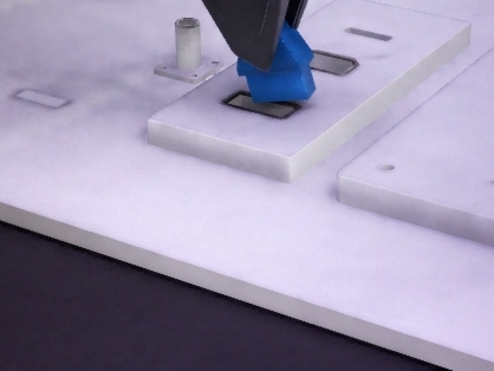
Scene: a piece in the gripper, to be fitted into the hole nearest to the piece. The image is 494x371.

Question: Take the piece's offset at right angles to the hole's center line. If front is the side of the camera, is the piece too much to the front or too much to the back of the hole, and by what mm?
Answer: Too much to the front, 1 mm.
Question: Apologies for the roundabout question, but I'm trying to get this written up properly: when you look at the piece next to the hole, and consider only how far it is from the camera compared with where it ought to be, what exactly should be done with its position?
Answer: Move it farther from the camera
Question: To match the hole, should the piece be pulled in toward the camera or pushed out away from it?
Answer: Pushed out
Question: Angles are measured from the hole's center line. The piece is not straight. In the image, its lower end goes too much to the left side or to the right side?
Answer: right
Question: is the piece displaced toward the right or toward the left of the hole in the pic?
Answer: toward the right
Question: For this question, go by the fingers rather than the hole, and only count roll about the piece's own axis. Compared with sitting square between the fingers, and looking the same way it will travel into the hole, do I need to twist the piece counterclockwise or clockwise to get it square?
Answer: clockwise
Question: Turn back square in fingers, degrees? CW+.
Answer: +9°
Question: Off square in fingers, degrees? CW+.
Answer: -9°
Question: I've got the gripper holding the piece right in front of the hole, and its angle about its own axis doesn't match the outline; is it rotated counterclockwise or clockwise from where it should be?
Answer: It's rotated 9° counterclockwise from where it should be.
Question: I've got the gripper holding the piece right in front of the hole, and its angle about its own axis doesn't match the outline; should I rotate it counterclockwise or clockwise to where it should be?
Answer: Rotate it 9° clockwise.
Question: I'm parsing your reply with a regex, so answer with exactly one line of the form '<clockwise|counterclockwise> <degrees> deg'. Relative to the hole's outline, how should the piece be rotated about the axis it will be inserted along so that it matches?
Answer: clockwise 9 deg
